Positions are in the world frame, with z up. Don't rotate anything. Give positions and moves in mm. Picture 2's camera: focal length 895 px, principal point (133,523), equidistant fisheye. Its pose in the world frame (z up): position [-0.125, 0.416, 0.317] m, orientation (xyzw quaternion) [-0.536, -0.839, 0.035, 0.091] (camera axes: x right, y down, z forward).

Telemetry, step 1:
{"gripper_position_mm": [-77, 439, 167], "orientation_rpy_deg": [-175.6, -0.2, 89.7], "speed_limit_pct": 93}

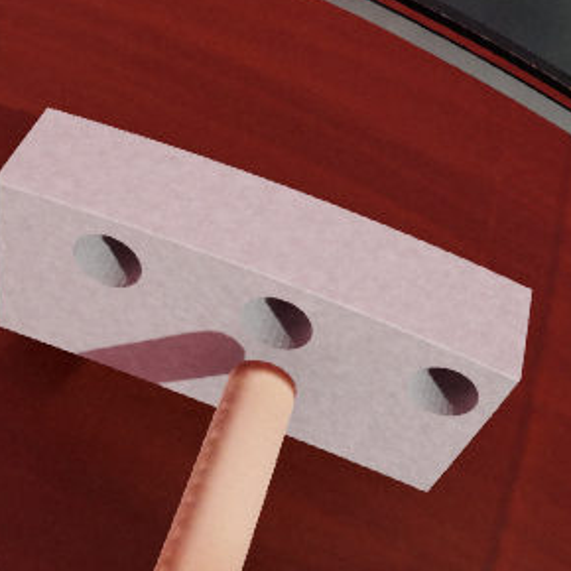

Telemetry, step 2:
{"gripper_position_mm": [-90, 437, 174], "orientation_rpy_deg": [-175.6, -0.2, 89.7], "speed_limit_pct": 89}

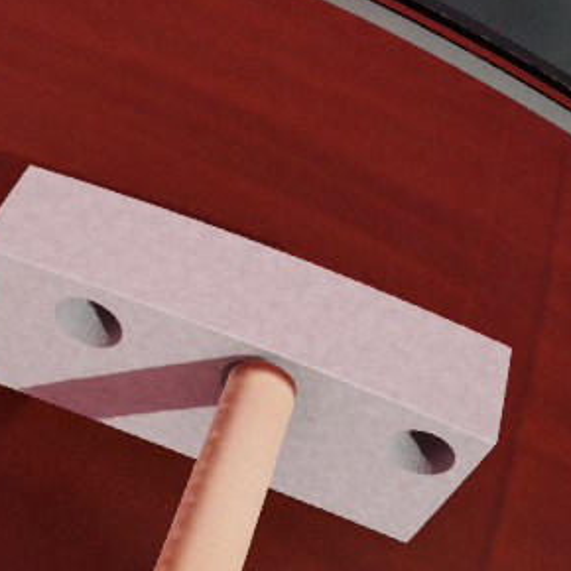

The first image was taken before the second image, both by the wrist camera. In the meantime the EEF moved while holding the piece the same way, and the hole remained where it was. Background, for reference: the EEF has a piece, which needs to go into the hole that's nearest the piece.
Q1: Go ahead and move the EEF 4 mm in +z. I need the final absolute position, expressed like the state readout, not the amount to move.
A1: [-90, 437, 178]
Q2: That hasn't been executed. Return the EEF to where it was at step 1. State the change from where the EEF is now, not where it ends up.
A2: [13, 2, -7]
